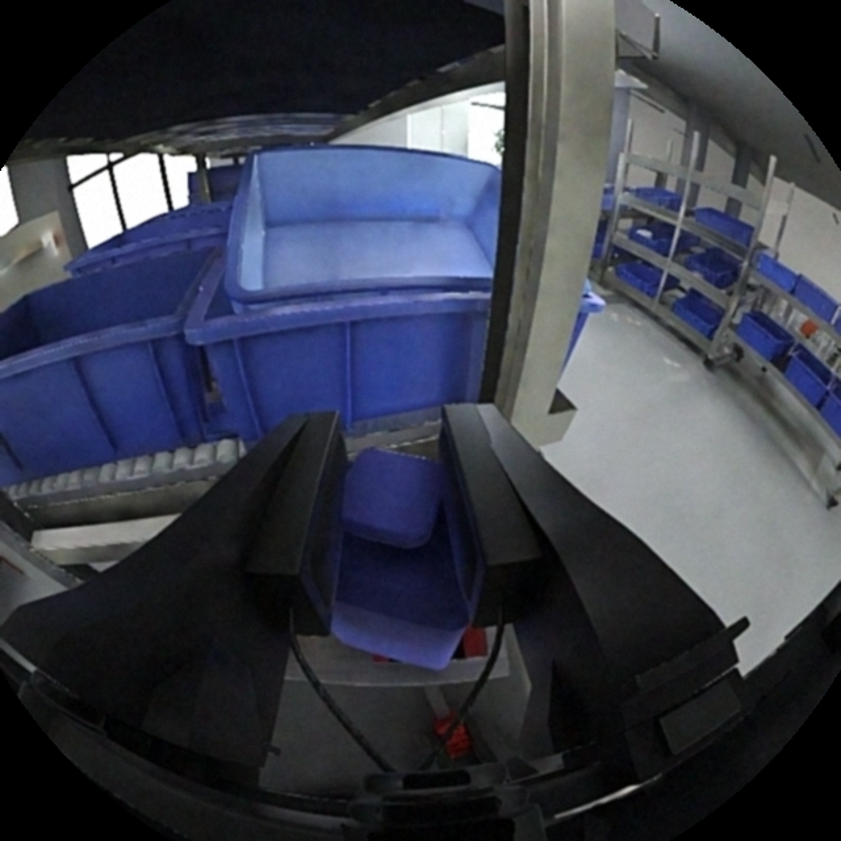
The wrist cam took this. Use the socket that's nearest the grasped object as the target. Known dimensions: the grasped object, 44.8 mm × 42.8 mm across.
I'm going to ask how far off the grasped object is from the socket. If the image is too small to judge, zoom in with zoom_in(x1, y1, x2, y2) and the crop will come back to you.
zoom_in(230, 460, 500, 730)
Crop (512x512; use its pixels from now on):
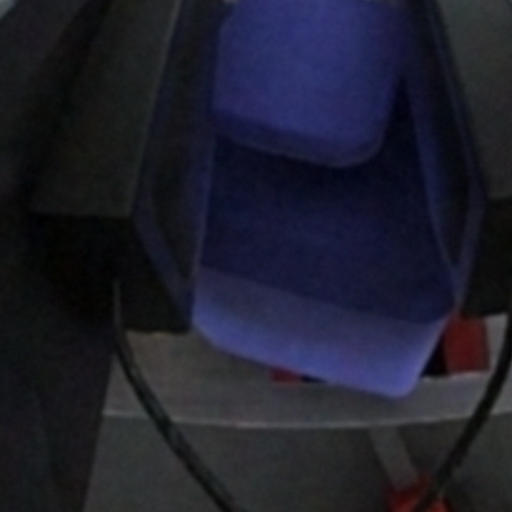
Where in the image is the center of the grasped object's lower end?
(332, 288)
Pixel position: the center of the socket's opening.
(376, 286)
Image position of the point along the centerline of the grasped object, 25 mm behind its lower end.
(327, 250)
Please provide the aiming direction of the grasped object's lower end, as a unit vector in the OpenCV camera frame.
[0.00, 0.76, 0.64]
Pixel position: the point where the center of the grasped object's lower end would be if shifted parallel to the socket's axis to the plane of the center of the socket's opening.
(333, 291)
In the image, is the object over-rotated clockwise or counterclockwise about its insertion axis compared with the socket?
clockwise
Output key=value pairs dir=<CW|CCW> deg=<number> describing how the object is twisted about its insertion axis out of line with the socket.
dir=CW deg=17
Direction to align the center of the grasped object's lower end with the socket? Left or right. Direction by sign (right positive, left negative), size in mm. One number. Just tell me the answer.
9.6
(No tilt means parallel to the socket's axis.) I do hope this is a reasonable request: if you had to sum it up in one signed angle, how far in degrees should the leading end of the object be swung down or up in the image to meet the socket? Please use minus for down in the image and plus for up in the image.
+5°
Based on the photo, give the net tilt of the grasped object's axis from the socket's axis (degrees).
5
